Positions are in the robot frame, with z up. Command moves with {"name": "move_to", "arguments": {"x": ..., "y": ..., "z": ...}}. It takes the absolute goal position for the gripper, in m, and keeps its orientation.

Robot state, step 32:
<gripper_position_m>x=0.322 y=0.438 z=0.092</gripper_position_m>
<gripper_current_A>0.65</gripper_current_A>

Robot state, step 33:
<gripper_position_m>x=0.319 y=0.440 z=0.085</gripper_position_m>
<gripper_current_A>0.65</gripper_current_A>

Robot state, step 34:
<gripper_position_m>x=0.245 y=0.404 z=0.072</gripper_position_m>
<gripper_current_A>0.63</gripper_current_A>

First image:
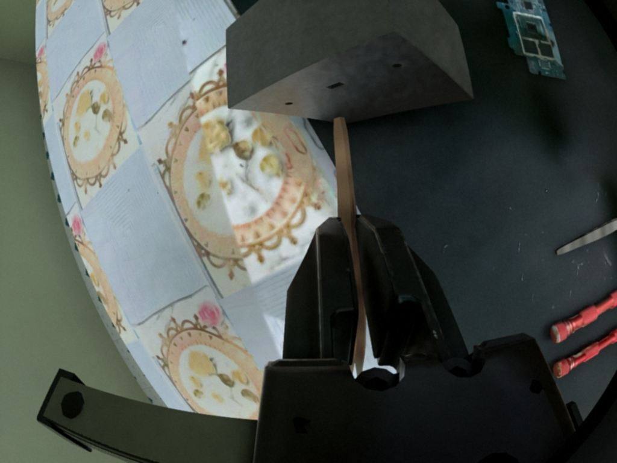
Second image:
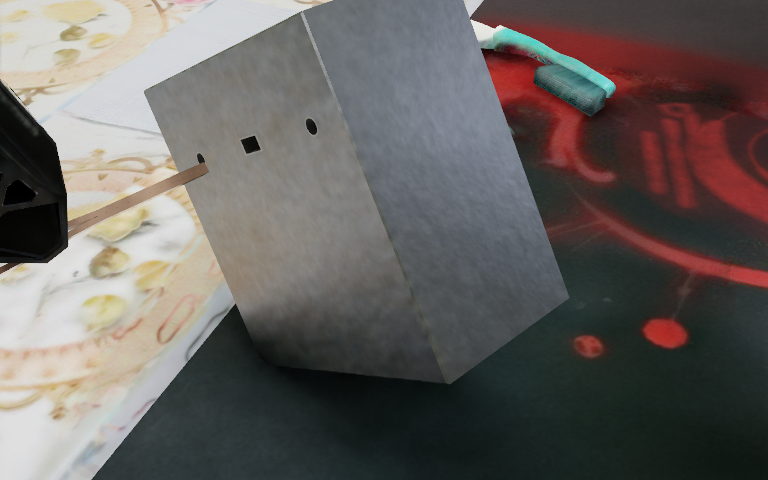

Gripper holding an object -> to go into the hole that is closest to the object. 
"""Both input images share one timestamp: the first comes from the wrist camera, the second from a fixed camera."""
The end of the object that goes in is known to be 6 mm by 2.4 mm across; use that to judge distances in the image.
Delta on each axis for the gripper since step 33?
x=-0.074 y=-0.036 z=-0.013

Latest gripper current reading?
0.63 A

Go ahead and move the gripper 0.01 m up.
{"name": "move_to", "arguments": {"x": 0.245, "y": 0.404, "z": 0.082}}
